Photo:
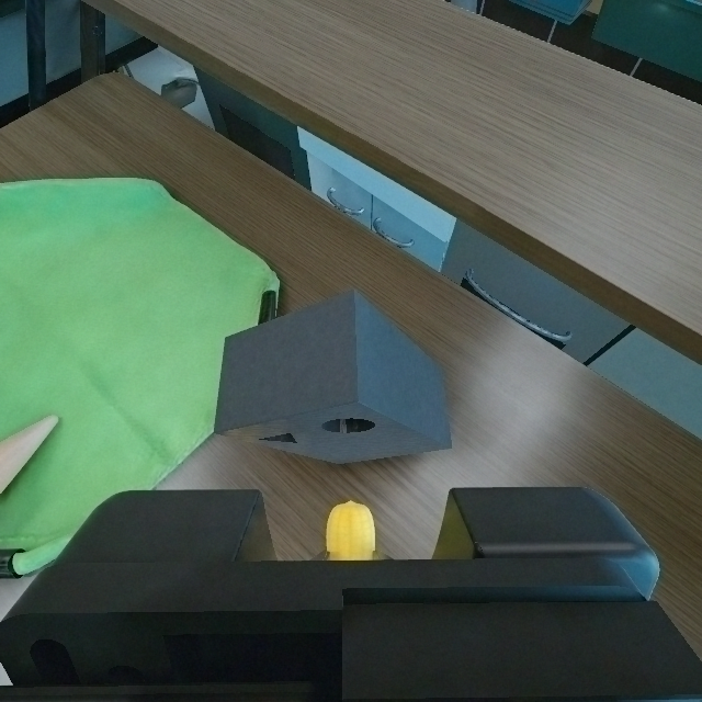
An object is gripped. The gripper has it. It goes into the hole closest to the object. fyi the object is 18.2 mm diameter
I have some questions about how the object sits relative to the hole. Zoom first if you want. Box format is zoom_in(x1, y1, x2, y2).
zoom_in(240, 370, 490, 620)
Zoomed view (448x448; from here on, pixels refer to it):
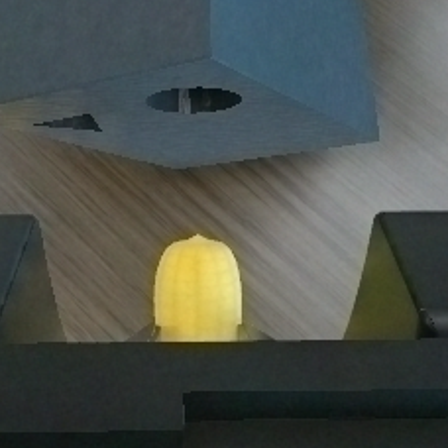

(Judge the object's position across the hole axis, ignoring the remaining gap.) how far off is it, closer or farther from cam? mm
closer, 3 mm

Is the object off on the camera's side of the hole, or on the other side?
the camera's side

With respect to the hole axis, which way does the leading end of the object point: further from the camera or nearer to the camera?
nearer

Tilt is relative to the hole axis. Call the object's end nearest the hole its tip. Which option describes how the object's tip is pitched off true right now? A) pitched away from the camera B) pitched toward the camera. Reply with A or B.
B
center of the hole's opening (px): (193, 101)
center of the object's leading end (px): (197, 234)
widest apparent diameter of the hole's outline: 96 px
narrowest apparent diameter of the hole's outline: 26 px
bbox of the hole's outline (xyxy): [145, 87, 241, 113]
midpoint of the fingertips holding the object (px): (194, 341)
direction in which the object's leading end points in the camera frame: [-0.01, -0.97, 0.23]
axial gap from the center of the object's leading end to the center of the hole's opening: 29 mm
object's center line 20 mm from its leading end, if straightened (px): (199, 340)
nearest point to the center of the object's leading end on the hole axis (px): (196, 235)
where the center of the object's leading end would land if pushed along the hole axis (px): (194, 97)
